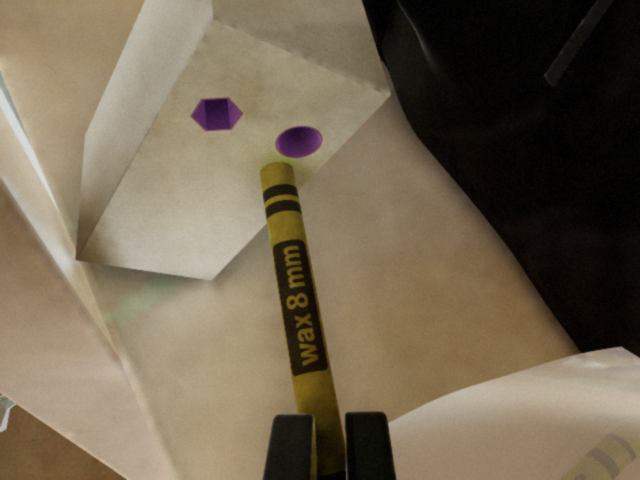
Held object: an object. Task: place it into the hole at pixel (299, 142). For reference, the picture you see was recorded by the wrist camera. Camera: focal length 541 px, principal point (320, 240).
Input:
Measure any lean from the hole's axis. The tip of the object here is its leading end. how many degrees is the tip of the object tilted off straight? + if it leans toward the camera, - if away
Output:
+7.5°
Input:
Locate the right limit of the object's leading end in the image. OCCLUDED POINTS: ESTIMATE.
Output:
(293, 167)
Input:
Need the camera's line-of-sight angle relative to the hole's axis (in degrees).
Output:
49.5
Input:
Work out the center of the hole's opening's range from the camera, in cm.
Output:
12.2 cm
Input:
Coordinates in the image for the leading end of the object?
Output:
(276, 170)
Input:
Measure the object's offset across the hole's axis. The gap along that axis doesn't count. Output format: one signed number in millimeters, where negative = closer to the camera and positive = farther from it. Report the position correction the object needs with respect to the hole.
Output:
-7.4
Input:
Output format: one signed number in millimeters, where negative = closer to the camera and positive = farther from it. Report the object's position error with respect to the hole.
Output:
7.4
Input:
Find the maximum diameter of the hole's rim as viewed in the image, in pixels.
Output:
44
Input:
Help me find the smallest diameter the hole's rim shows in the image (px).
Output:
29
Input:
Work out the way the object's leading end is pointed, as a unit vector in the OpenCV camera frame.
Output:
[-0.18, -0.91, 0.38]
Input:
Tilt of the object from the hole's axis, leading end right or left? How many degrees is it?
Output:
0.9° left
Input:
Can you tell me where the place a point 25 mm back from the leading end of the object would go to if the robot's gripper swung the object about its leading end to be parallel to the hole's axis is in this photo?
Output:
(290, 263)
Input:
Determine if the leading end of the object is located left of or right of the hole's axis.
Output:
Left
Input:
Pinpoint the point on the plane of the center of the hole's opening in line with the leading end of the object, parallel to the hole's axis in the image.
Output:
(275, 167)
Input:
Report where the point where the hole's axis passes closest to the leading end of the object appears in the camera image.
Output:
(299, 145)
